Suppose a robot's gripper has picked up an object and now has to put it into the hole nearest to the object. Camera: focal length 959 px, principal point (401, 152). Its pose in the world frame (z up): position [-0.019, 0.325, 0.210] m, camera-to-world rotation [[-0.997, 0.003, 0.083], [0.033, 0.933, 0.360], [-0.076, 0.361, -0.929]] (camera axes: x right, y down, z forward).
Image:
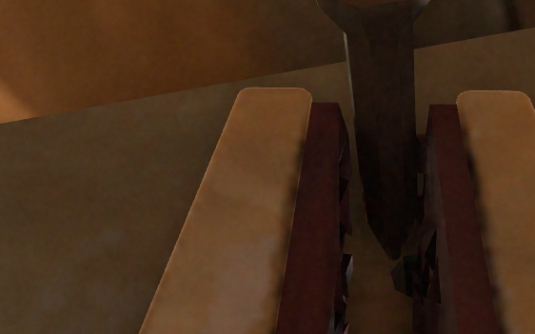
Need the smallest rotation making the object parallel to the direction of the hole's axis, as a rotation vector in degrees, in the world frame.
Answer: [0, 0, 1]

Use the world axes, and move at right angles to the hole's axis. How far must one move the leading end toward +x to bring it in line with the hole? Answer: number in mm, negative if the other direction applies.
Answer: -2.0

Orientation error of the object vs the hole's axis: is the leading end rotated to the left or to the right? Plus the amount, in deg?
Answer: left, 1 deg

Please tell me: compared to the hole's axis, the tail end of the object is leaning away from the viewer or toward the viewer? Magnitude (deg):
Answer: 0 deg

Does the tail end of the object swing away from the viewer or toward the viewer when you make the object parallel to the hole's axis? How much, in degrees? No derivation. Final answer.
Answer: 0 deg

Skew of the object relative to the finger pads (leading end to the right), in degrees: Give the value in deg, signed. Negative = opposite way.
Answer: 4

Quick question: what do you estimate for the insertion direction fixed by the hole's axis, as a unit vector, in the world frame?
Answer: [0.00, 0.93, -0.37]

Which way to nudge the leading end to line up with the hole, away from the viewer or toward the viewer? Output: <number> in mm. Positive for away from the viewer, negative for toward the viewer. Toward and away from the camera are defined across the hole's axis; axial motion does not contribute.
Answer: 0.7

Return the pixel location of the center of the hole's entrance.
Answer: (420, 275)

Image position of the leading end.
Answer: (393, 256)

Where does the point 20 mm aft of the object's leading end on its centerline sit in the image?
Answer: (380, 65)

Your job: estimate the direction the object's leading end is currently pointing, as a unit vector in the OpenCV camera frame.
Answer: [0.04, 0.73, 0.68]

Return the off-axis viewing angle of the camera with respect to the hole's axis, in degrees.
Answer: 40 deg

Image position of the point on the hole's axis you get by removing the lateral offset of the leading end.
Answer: (418, 247)

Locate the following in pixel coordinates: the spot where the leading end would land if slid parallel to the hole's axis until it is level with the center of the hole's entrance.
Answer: (396, 283)

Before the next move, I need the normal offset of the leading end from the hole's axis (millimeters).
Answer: 2.2 mm
